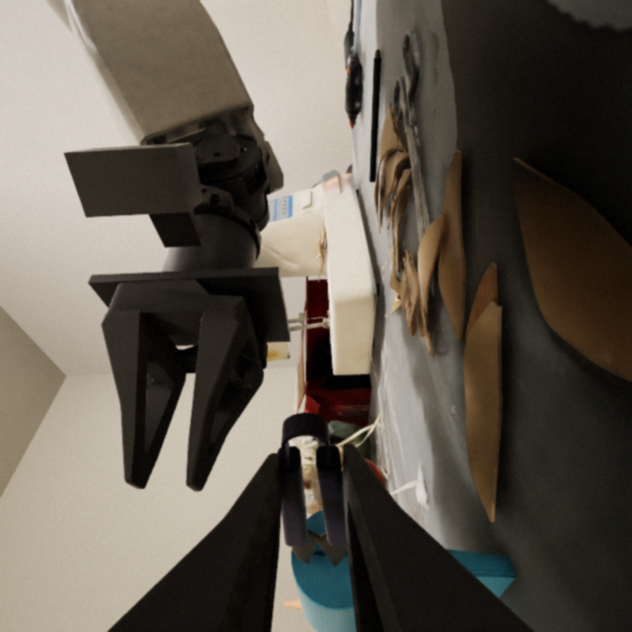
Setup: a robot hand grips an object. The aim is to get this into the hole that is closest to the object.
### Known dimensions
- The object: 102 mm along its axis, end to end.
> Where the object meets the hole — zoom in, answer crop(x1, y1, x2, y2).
crop(240, 460, 400, 620)
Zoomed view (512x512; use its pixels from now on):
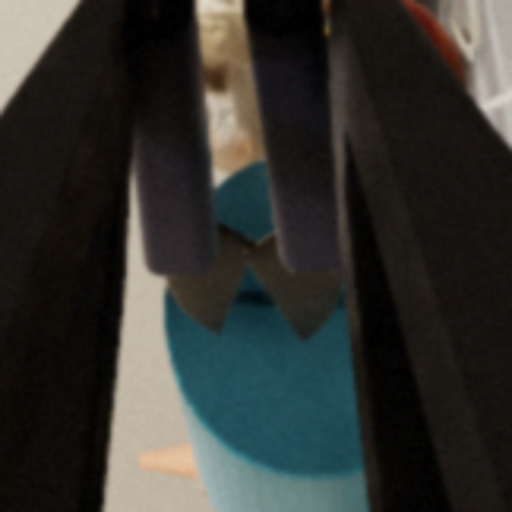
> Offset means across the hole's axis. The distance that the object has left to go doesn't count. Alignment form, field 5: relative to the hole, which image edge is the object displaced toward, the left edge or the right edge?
Left edge
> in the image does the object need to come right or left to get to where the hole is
right
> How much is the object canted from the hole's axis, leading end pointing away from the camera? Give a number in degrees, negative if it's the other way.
0
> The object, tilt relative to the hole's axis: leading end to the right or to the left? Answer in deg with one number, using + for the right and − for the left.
0
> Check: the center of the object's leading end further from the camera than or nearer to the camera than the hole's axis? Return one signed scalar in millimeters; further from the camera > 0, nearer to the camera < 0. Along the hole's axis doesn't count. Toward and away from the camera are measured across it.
-5
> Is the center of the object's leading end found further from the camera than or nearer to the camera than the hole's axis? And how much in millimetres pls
5 mm nearer
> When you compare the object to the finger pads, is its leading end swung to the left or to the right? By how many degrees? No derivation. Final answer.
2° right
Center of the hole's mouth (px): (307, 298)
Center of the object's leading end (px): (260, 339)
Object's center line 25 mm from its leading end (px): (251, 266)
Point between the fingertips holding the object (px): (231, 15)
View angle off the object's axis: 17°
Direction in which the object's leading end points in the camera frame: [0.05, 0.78, 0.62]
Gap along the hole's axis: 3 mm
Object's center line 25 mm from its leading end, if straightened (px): (252, 264)
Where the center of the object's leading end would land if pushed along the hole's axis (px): (261, 347)
